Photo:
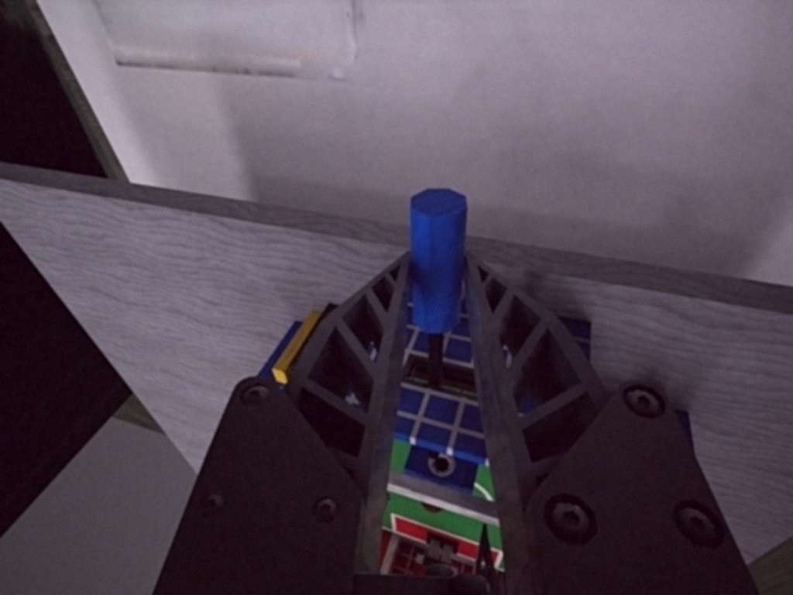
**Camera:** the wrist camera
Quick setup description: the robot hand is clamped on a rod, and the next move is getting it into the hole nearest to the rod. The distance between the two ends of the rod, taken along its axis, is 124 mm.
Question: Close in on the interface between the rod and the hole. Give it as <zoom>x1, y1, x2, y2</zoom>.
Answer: <zoom>370, 390, 470, 490</zoom>
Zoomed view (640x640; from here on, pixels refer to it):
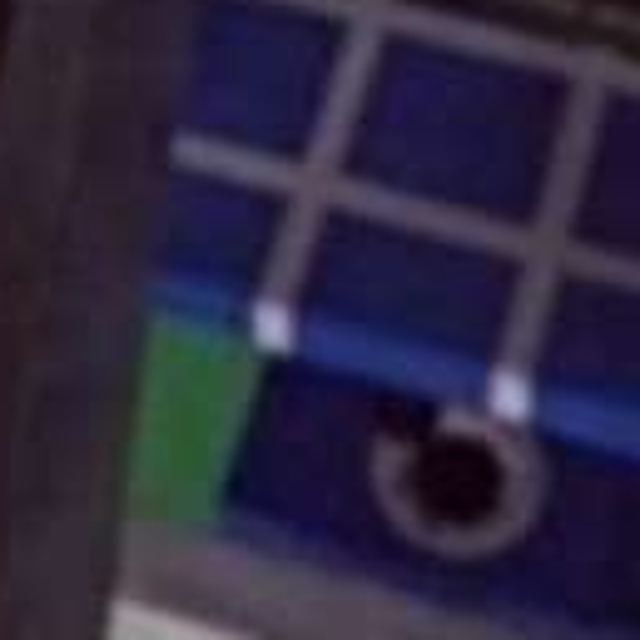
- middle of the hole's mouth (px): (458, 472)
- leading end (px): (405, 428)
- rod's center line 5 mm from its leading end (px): (406, 390)
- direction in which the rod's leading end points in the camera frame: [0.05, 0.75, 0.66]
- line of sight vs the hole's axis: 27°
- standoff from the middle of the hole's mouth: 0.93 cm
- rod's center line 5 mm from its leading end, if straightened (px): (407, 392)
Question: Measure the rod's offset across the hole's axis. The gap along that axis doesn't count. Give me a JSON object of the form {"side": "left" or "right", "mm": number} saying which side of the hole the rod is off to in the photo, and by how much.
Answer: {"side": "left", "mm": 3.8}
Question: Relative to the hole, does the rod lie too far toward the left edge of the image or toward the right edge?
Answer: It lies too far toward the left edge.
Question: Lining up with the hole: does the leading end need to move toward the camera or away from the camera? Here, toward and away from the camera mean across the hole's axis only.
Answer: away
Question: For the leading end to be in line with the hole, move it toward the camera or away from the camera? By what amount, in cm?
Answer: 0.20 cm away
